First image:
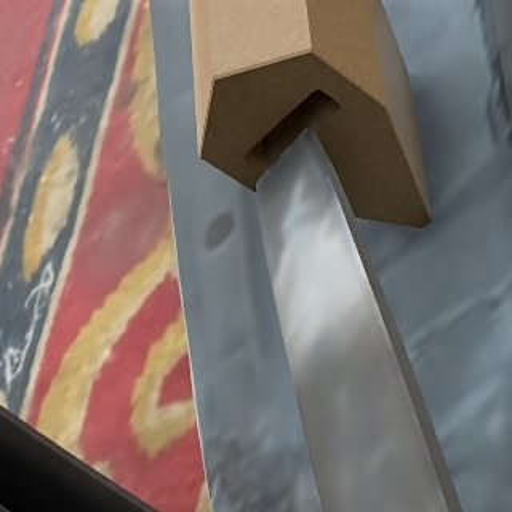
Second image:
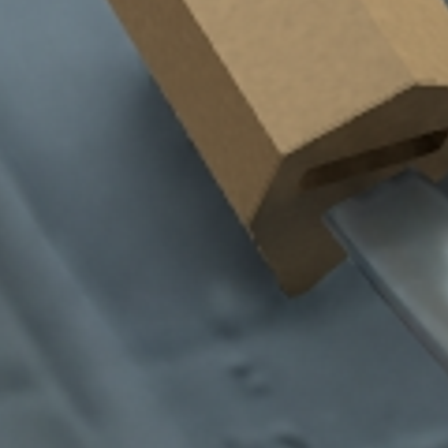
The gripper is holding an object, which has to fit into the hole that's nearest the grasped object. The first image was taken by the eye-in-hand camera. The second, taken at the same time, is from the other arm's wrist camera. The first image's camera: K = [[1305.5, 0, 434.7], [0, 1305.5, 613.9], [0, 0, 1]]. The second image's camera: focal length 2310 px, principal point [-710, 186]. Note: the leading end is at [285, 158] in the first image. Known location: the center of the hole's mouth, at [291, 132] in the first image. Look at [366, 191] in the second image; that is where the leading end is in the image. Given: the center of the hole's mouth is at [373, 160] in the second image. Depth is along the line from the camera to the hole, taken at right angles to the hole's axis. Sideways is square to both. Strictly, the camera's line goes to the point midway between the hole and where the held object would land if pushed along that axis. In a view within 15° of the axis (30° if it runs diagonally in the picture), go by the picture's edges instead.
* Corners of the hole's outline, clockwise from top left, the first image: [240, 158], [317, 86], [343, 106], [266, 175]
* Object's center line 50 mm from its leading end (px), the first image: [335, 332]
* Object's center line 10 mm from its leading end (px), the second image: [419, 245]
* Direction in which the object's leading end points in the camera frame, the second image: [-0.44, -0.71, 0.54]
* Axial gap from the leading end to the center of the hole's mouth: 3.8 mm
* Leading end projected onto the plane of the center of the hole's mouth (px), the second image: [352, 168]
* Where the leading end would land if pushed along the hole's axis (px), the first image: [283, 143]

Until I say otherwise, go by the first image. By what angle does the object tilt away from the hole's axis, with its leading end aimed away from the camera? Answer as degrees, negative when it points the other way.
+9

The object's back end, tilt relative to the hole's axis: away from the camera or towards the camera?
Towards

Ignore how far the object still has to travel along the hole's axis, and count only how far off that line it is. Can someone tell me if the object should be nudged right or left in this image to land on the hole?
It should be nudged right.

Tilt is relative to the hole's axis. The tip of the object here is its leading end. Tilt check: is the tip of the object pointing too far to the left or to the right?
left

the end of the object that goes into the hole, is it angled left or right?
left

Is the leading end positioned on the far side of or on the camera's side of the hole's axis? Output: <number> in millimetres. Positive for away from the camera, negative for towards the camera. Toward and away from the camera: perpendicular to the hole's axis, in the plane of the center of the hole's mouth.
+2.4

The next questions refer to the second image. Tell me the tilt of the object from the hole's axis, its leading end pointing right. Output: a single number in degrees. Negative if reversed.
-10

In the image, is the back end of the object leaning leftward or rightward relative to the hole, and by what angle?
Rightward, 10°
